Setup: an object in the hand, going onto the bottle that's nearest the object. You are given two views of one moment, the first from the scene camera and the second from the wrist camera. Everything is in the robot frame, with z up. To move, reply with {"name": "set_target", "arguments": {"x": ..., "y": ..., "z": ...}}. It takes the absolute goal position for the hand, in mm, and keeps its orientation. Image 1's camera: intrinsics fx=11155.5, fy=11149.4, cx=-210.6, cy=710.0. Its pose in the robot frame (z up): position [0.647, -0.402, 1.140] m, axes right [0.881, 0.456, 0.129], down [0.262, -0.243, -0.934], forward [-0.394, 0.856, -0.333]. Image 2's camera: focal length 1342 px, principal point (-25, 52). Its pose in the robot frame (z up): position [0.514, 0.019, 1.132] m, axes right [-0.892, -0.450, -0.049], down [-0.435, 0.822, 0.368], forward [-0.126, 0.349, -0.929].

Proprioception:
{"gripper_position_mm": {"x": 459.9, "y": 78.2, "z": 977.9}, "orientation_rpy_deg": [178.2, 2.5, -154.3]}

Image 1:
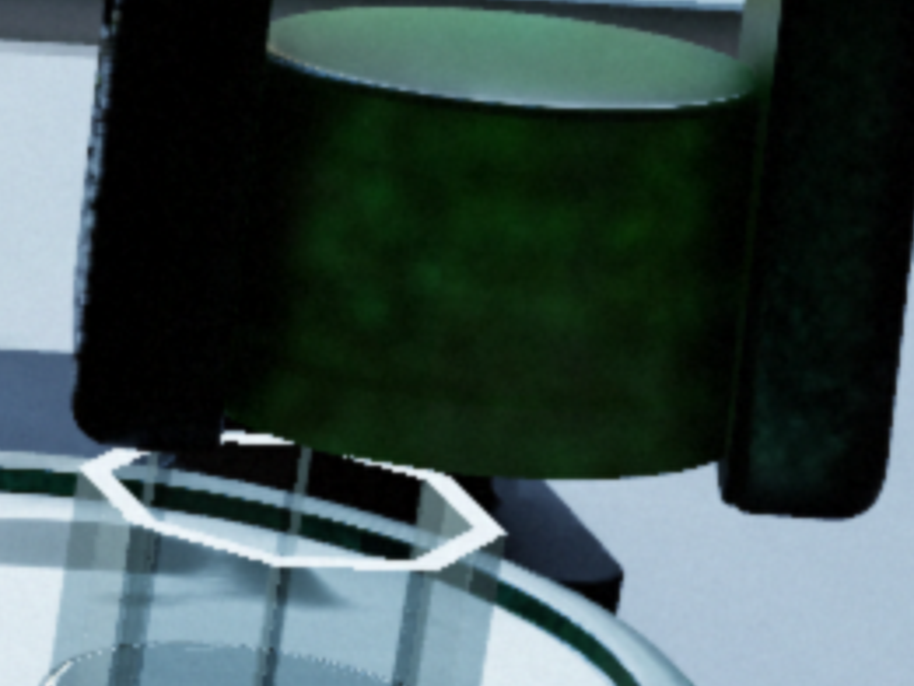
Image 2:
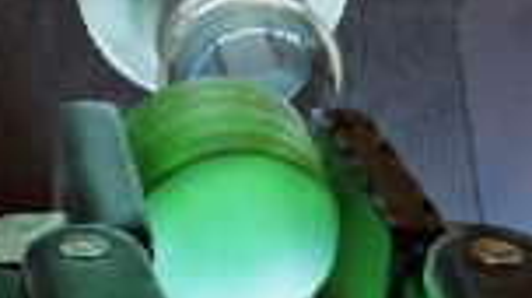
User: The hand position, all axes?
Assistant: {"x": 459.9, "y": 78.2, "z": 977.9}

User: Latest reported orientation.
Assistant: [178.2, 2.5, -154.3]

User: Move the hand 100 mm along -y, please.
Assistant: {"name": "set_target", "arguments": {"x": 459.9, "y": -21.8, "z": 977.9}}

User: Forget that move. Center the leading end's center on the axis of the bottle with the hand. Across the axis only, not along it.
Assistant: {"name": "set_target", "arguments": {"x": 453.7, "y": 72.3, "z": 977.9}}
